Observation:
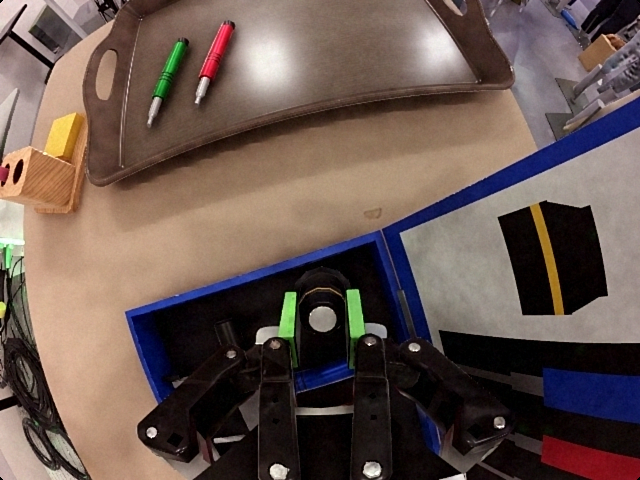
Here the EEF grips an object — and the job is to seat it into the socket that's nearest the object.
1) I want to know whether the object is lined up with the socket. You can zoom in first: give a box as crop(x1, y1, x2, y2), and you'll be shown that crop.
crop(250, 240, 380, 370)
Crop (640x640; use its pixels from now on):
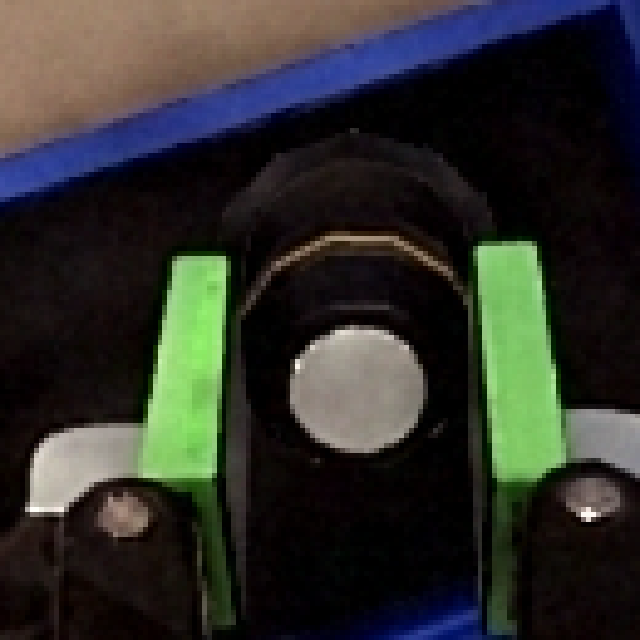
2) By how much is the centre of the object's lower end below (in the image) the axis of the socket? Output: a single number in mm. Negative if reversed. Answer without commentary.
4.3
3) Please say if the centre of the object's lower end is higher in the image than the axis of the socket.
No
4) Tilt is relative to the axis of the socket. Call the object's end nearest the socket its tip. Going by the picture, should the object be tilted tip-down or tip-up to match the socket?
tip-down
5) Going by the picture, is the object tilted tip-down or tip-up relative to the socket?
tip-up
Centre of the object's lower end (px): (358, 316)
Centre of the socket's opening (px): (359, 280)
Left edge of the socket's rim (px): (237, 279)
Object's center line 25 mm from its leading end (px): (358, 392)
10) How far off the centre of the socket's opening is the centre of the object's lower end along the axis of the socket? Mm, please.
Hard to tell from nearly end-on: about 0 to 19 mm. A look from the side would settle it.
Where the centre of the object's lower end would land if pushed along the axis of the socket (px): (359, 312)
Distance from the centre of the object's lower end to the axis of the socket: 4.3 mm
